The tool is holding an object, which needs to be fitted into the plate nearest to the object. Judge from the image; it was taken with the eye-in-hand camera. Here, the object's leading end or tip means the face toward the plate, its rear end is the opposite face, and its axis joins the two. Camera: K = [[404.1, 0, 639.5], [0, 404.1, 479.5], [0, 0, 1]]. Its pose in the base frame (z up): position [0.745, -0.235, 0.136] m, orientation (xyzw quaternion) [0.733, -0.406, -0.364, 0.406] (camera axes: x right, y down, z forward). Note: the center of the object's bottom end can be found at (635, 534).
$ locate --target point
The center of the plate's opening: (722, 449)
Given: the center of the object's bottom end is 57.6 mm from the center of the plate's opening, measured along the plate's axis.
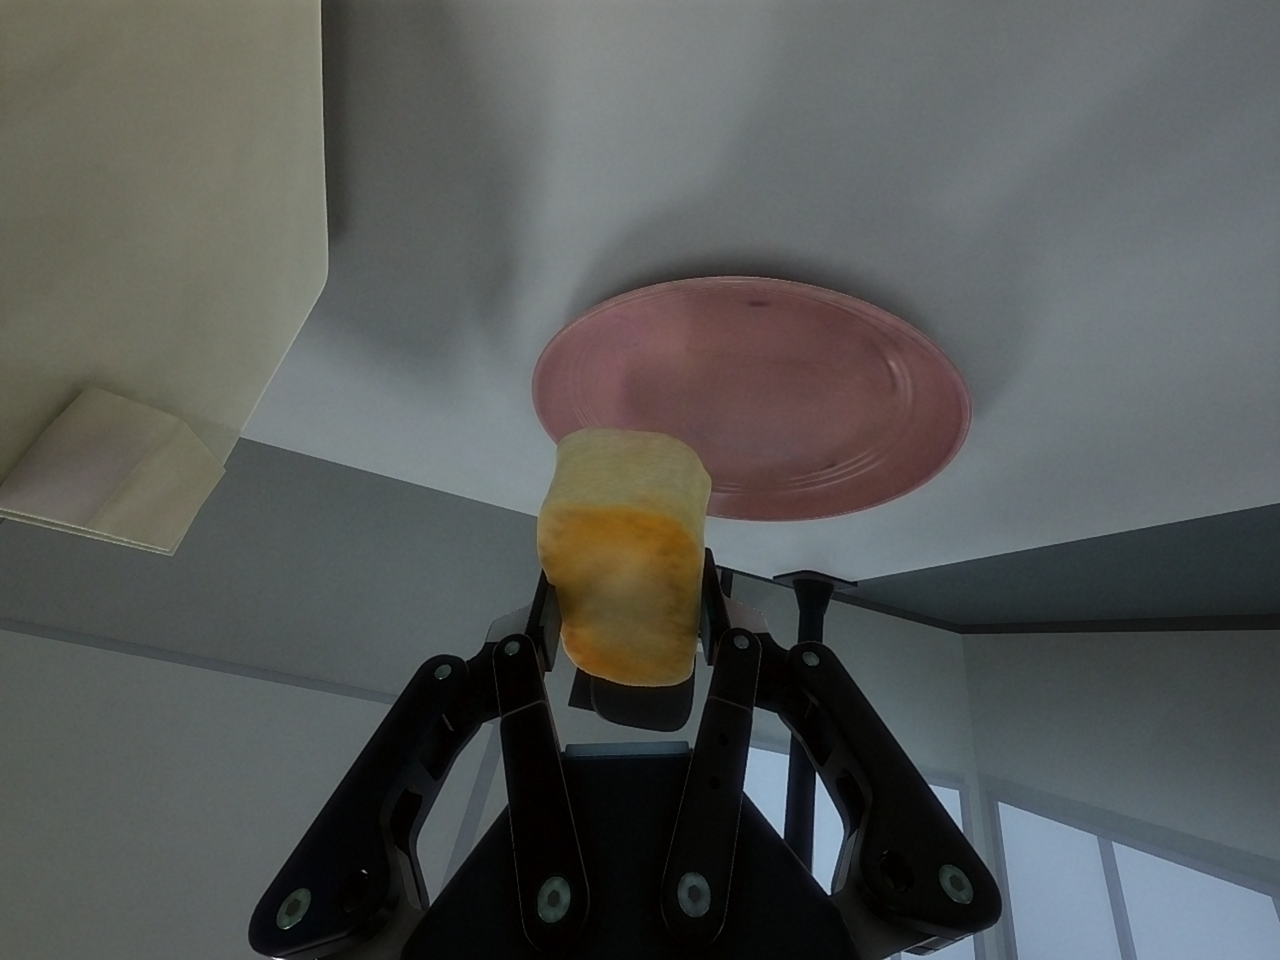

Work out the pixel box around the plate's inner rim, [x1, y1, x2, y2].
[537, 288, 961, 520]

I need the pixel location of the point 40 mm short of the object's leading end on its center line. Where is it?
(612, 613)

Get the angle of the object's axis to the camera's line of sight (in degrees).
47°

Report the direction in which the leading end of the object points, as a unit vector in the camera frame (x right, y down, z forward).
[0.20, -0.60, 0.78]

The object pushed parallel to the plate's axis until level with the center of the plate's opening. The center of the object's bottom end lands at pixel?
(660, 424)

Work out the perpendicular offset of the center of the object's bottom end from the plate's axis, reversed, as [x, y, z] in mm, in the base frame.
[1.6, -35.9, 0.0]

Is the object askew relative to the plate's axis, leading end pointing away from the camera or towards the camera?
Away

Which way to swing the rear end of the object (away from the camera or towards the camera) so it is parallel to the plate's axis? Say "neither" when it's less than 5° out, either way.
Away

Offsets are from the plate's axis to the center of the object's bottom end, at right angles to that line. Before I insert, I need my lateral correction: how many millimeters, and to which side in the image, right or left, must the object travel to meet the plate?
33 mm, right

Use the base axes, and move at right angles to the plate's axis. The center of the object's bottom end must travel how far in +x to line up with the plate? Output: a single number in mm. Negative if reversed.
2

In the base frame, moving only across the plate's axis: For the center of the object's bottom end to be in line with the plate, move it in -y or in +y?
-y

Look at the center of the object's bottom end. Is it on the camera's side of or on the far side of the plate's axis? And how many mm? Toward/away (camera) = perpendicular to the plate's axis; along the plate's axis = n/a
Camera's side, 14 mm

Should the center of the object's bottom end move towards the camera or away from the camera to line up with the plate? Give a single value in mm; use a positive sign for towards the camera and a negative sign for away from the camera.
-14
